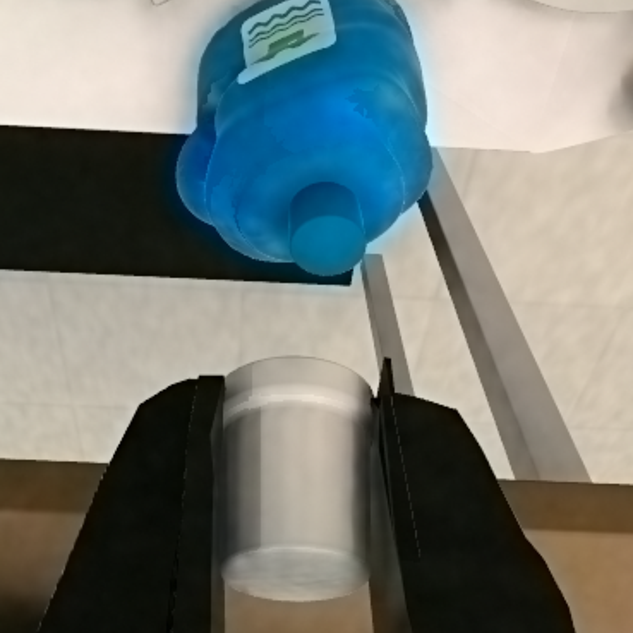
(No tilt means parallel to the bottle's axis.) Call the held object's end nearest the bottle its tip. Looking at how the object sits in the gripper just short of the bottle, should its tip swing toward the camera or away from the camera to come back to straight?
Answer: Its tip should swing 7° away from the camera.

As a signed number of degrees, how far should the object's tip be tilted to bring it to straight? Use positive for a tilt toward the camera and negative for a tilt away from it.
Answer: -7°

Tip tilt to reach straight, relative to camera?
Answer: 7° away from the camera.

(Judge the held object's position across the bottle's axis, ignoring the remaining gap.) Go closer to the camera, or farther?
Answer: Closer.

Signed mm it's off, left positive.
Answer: 7.8 mm

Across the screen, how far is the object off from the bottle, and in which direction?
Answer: 7.8 mm to the left
